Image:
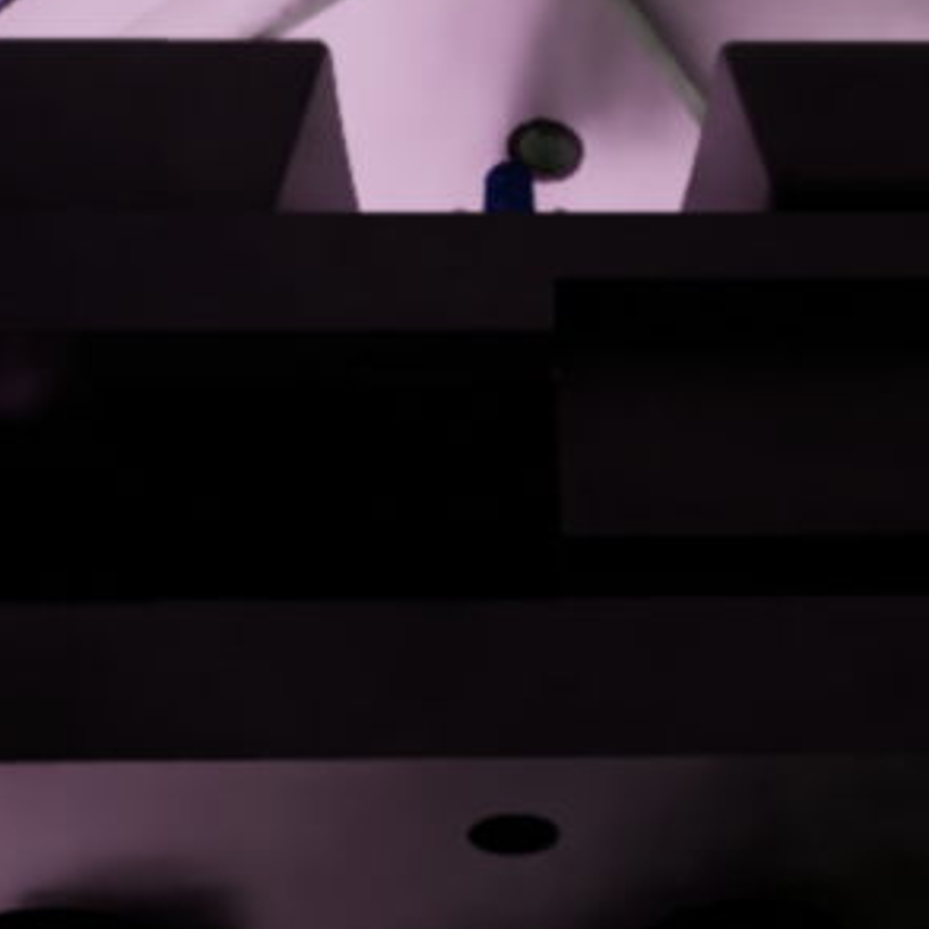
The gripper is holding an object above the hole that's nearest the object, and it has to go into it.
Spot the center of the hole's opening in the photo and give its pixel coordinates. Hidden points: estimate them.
x=545, y=151

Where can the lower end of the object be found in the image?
x=509, y=183

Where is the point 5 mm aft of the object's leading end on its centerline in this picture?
x=509, y=199

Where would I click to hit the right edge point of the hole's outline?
x=571, y=157

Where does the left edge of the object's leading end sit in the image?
x=484, y=178

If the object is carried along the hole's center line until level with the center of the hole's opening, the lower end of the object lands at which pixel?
x=512, y=167

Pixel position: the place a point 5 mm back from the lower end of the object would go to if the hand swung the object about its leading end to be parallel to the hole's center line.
x=504, y=204

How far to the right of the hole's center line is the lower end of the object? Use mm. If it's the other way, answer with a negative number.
-4.6

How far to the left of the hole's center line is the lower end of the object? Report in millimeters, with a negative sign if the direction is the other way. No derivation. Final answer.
4.6

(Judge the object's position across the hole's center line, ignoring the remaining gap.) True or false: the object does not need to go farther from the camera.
True

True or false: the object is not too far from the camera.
False

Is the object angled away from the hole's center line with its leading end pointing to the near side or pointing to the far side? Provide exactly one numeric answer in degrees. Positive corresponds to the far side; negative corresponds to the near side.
12

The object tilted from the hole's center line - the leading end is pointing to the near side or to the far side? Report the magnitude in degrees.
Far side, 12°

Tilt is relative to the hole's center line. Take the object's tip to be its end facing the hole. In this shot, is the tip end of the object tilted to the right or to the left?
It's tilted to the left.

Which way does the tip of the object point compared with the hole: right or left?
Left
